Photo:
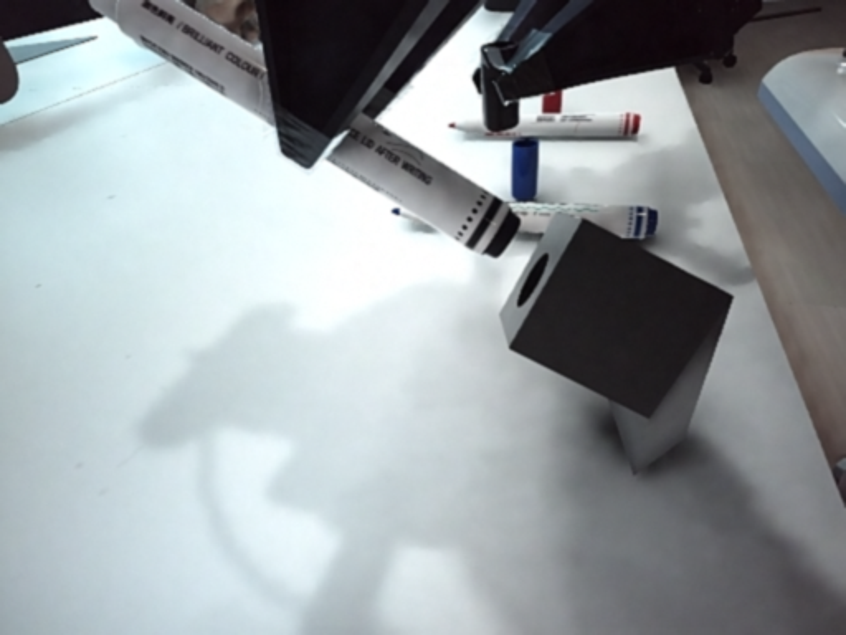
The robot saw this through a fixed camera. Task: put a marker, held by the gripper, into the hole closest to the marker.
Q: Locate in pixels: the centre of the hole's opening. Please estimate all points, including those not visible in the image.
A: (532, 280)
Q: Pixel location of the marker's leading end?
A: (509, 239)
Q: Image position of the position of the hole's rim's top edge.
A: (547, 252)
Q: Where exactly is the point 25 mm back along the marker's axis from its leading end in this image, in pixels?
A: (428, 189)
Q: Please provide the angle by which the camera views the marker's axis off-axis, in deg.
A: 84
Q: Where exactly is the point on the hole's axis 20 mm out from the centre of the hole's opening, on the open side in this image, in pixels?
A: (468, 247)
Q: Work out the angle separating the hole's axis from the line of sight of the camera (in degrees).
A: 78
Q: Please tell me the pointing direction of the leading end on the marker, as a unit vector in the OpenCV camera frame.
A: [0.85, 0.52, 0.05]
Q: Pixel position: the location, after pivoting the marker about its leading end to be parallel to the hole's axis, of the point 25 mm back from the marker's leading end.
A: (424, 196)
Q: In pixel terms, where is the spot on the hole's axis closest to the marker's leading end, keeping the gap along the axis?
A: (494, 261)
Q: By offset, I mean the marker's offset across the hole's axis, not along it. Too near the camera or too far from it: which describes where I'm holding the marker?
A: Too near the camera.
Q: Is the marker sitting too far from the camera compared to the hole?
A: No
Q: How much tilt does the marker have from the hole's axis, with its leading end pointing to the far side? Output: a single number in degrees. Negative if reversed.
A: -1
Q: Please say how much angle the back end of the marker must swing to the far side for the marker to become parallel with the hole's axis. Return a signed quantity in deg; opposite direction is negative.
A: -1
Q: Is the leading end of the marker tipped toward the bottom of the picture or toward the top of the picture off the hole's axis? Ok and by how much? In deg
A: 5 degrees down
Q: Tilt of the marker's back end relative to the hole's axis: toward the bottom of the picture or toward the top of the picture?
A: Up
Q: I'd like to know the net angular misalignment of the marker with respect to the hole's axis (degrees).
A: 5
